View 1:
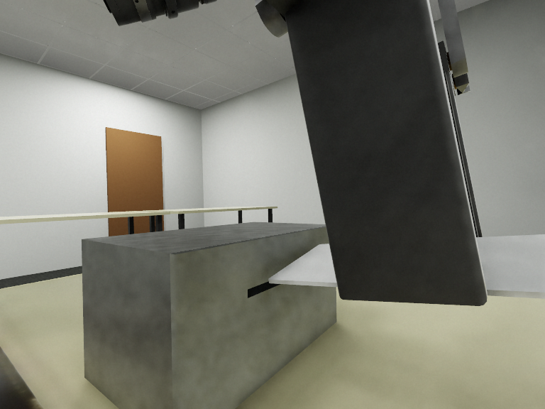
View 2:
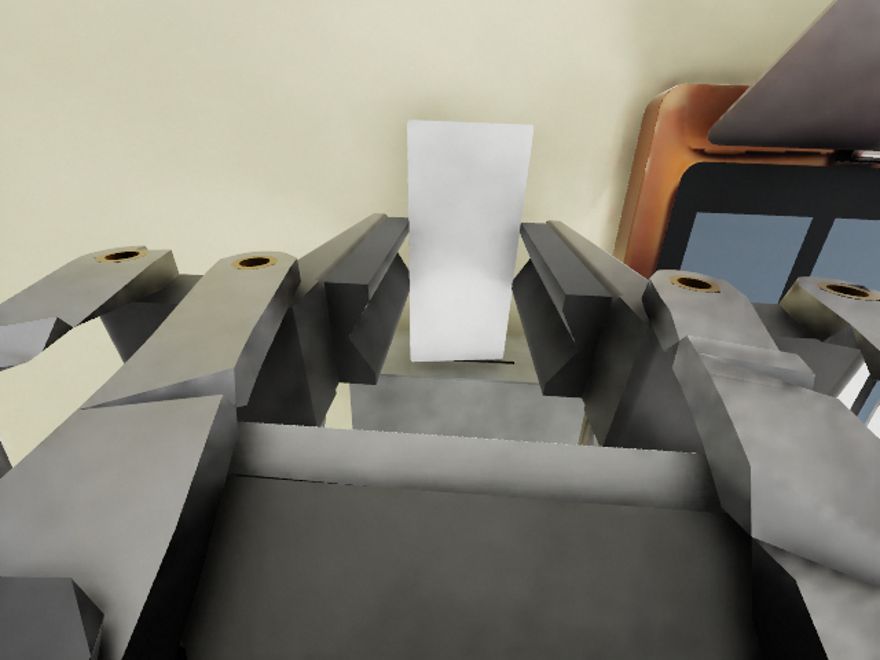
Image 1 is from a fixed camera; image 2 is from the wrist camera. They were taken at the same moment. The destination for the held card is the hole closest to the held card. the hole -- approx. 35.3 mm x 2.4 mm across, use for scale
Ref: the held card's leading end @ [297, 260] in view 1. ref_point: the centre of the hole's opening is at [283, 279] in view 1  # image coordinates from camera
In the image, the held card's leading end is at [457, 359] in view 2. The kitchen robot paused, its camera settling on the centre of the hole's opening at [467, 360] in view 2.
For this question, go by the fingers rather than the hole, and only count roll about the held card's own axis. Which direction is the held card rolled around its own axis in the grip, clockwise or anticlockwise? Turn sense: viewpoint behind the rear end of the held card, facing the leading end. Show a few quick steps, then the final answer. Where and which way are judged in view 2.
Across its leading end, its midline runs from [410, 361] to [502, 357]
Square in the fingers, that would run from [411, 356] to [503, 362]
So it's rolled about 10° anticlockwise
Final answer: anticlockwise
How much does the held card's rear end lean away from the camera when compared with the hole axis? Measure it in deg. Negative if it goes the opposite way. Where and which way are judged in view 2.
-7
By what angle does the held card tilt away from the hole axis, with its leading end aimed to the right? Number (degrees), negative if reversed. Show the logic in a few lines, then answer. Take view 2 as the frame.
Leading end at [457, 359]
50 mm back along its center line: [465, 217]
If it were straight, that would be at [465, 215]
The difference has a component of 1.1 px to the right
At about 3.27 px/mm, that's 1.1 / 3.27 = 0.3 mm
Its rear end leans asin(0.3 / 50) = 0° that way
Final answer: 0
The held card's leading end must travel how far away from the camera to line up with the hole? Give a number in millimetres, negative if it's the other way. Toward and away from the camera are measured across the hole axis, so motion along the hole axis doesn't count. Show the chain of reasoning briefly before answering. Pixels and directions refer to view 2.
View 2: leading end at [457, 359], hole at [467, 360]
View 1: leading end at [297, 260], hole at [283, 279]
Let g be the gap along the axis, d the offset away from view 2's camera, and s the offset to the right in view 2
s ≈ -4.0 mm
In view 2 it looks 0.0 mm out along the axis: 0.9 g + 0.44 d + 0.01 s = 0.0
In view 1 it looks -6.6 mm across the axis (down is positive): 0.96 d + 0.29 s = -6.6
Solving: g = 2.8 mm, d = -5.7 mm
Final answer: 5.7
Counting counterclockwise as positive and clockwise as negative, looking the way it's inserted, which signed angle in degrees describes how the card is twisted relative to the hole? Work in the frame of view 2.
10°
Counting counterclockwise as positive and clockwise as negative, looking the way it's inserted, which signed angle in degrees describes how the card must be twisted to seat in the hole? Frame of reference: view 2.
-10°
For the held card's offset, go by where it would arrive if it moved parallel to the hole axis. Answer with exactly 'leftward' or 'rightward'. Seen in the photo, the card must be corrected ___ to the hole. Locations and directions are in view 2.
rightward
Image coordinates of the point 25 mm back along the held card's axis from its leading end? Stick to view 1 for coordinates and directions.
[372, 260]
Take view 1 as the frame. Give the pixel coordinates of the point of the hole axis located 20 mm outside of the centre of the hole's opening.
[341, 289]
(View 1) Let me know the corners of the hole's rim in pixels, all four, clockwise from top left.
[247, 289], [310, 265], [310, 271], [247, 298]
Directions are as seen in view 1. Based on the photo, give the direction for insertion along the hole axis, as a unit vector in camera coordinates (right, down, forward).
[-0.80, 0.01, 0.60]
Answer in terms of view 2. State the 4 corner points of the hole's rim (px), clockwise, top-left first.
[422, 356], [513, 361], [514, 364], [421, 359]
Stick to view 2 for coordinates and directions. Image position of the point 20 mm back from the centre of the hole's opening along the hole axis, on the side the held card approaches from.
[471, 310]
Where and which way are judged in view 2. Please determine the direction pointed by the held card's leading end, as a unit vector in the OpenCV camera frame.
[-0.03, 0.88, 0.46]
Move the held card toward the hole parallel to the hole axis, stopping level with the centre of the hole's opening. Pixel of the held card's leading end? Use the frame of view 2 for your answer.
[456, 366]
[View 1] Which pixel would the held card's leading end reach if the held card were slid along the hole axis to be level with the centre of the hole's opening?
[290, 260]
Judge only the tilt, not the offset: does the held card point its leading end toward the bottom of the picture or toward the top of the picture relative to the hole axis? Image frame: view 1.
down
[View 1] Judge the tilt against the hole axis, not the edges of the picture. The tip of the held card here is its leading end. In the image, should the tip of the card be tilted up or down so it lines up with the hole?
up
